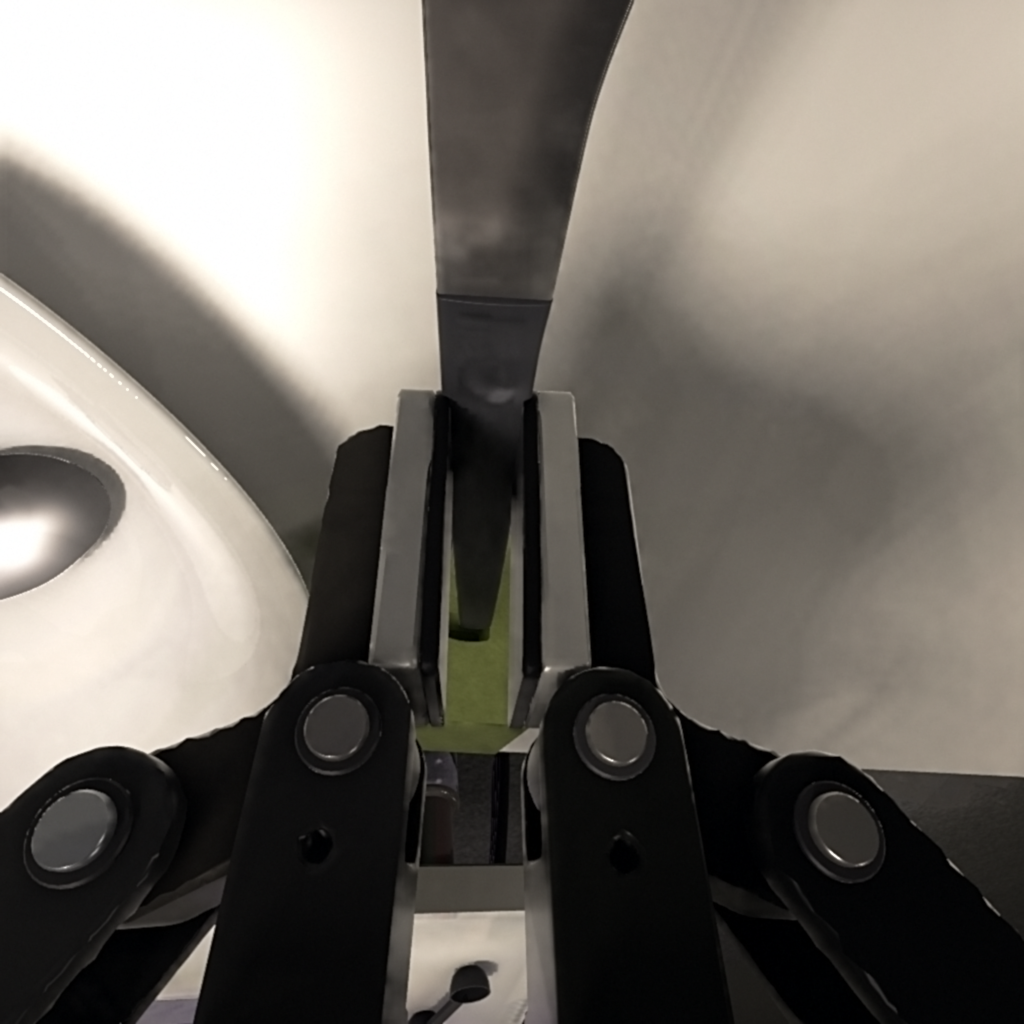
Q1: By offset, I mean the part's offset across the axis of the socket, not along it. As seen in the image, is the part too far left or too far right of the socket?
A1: Too far right

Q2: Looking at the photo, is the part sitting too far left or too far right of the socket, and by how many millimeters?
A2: Too far right, 1.5 mm

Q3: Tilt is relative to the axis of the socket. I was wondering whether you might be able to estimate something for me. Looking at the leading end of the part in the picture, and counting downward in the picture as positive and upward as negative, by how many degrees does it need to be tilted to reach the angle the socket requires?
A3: +6°

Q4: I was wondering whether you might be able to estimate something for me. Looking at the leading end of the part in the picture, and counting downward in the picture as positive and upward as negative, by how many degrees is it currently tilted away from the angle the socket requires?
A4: -6°

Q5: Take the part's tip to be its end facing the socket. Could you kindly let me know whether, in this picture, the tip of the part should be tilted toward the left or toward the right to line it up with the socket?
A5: The tip should be tilted toward the left.
